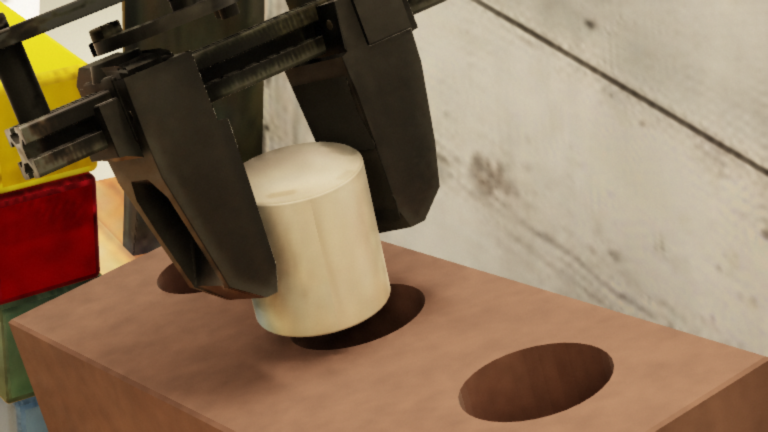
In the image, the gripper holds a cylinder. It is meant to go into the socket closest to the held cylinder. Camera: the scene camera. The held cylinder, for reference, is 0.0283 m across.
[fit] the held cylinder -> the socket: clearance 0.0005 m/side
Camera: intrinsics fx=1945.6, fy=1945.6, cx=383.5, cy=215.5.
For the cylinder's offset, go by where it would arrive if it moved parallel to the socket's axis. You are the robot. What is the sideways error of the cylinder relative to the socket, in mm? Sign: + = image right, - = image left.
-5.9 mm
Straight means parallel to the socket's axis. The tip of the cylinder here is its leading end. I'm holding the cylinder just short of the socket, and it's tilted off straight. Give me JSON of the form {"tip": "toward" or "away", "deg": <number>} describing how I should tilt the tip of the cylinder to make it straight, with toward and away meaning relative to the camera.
{"tip": "toward", "deg": 4.7}
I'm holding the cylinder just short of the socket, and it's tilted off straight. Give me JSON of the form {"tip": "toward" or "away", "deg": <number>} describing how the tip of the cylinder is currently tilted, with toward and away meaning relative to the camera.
{"tip": "away", "deg": 4.7}
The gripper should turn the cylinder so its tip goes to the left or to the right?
So the tip goes to the right.
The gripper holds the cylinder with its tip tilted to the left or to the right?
The tip is tilted to the left.
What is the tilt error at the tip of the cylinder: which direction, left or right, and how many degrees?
Left, 3.5°
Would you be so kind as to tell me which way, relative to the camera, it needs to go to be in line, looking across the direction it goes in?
Away from the camera
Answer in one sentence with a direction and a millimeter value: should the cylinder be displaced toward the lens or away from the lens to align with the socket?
It should be displaced 2.3 mm away from the lens.
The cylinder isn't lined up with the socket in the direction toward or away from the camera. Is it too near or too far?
Too near
